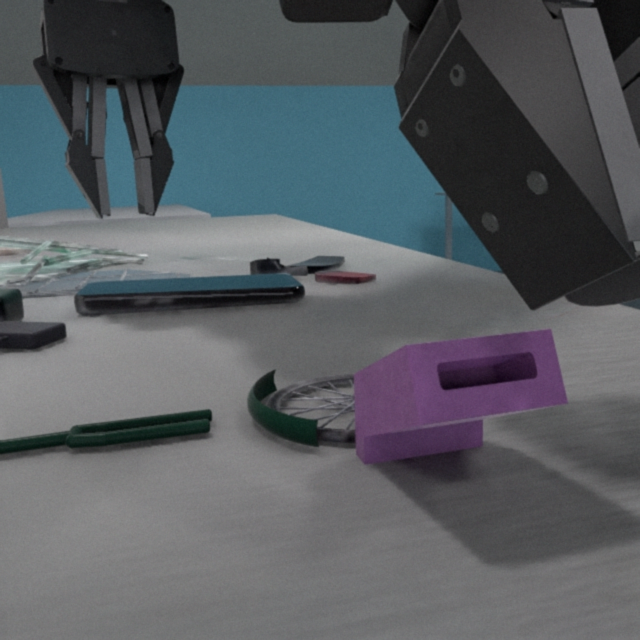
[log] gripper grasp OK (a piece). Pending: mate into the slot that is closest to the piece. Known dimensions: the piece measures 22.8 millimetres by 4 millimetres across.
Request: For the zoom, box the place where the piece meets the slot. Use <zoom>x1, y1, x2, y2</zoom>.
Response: <zoom>300, 130, 640, 470</zoom>
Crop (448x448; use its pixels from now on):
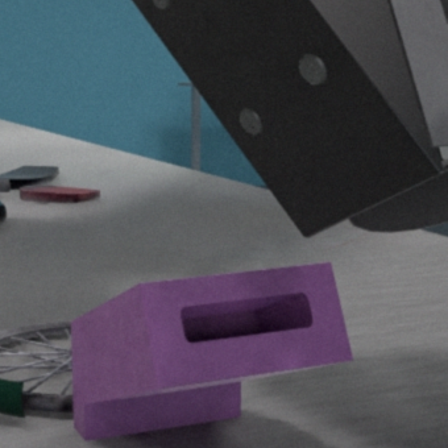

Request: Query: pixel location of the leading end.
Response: (384, 222)

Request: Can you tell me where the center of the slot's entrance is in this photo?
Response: (247, 317)

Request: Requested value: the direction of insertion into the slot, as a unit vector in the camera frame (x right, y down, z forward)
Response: [-0.22, 0.24, 0.95]

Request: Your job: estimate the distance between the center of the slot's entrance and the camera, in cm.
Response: 15.3 cm

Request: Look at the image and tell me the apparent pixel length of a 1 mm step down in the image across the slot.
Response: 5.8

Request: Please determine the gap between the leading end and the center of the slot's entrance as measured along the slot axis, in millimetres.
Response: 34 mm

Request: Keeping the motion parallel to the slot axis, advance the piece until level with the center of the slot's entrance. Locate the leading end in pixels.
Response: (266, 272)

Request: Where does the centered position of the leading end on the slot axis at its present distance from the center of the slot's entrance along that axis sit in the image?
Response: (363, 278)

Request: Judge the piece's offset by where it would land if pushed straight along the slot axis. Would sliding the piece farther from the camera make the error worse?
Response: Yes

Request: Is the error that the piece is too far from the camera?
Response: Yes

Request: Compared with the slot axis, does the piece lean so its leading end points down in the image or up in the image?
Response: down

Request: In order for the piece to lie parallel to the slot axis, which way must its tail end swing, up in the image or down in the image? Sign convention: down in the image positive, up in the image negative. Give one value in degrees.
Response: 12

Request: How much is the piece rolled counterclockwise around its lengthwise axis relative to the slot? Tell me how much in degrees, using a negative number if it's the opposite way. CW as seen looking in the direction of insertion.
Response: -4

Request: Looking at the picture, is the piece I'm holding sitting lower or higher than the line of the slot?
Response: higher

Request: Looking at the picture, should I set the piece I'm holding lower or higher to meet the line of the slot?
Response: lower
